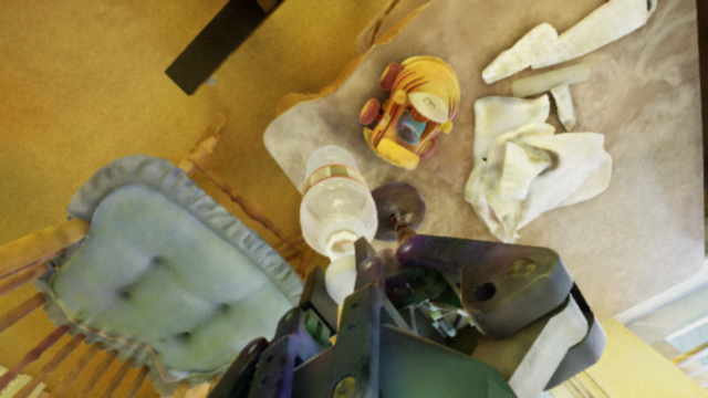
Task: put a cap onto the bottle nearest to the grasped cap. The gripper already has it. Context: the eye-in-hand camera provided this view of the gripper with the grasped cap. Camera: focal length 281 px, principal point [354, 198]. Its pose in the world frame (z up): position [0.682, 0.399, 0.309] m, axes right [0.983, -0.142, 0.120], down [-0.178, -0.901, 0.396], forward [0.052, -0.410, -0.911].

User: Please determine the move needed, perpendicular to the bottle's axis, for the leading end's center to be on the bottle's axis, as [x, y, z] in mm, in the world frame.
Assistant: [-1.2, -3.6, 0.0]
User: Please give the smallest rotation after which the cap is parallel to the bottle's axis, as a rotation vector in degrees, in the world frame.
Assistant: [0, -1, 0]
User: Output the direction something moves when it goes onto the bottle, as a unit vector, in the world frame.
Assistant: [0.00, 0.00, -1.00]
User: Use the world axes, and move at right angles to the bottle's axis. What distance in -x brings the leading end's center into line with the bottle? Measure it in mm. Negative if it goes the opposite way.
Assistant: 1.2
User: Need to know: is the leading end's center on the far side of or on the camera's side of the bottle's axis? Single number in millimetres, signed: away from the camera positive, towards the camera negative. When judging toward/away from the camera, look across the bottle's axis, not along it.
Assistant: -3.6
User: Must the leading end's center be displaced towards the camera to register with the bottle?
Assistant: no
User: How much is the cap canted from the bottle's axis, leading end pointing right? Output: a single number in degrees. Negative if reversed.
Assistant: -0.7
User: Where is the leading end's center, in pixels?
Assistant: [349, 275]
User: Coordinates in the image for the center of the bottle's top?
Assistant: [344, 251]
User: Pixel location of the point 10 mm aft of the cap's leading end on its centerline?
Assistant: [352, 287]
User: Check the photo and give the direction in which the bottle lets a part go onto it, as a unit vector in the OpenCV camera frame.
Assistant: [-0.12, -0.40, 0.91]
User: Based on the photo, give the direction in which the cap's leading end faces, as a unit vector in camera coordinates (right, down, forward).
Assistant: [-0.13, -0.39, 0.91]
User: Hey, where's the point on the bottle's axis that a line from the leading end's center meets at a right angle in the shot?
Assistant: [348, 280]
